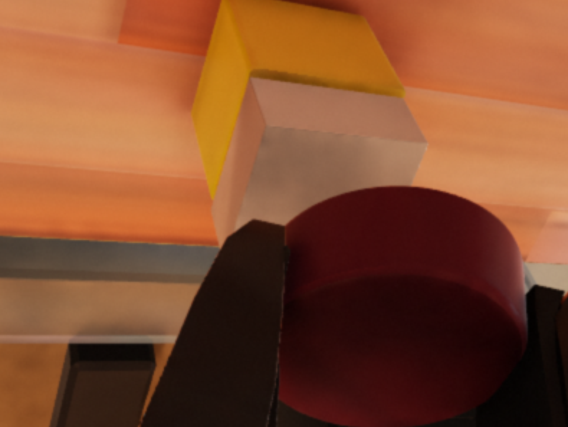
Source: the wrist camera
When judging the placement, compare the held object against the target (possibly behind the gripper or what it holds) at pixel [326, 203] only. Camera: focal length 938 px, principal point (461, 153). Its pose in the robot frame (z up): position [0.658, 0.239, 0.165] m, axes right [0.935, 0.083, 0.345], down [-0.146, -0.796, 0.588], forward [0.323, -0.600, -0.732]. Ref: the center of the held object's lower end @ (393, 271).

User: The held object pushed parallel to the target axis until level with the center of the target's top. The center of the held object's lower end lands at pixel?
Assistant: (361, 196)

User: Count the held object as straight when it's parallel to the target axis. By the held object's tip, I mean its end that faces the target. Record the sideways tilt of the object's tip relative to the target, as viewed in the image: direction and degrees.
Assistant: Right, 17°

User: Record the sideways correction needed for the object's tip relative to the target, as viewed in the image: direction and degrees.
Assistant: Left, 17°

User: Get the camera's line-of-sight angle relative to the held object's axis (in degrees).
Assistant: 51°

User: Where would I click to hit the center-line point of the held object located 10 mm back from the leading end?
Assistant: (395, 323)

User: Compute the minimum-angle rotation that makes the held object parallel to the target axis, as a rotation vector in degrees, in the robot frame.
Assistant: [-6, 15, 0]

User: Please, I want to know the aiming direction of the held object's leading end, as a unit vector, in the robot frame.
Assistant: [0.27, 0.11, -0.96]

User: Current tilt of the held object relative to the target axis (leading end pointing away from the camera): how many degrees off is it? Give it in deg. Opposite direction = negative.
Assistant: -1

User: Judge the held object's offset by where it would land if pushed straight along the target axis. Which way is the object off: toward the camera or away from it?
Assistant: Away from the camera, 1.6 mm.

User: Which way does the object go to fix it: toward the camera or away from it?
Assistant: Toward the camera, 1.6 mm.

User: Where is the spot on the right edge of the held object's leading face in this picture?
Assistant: (520, 248)

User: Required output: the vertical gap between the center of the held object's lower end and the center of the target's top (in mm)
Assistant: 19.0 mm

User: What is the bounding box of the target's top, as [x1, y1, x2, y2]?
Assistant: [221, 123, 430, 270]
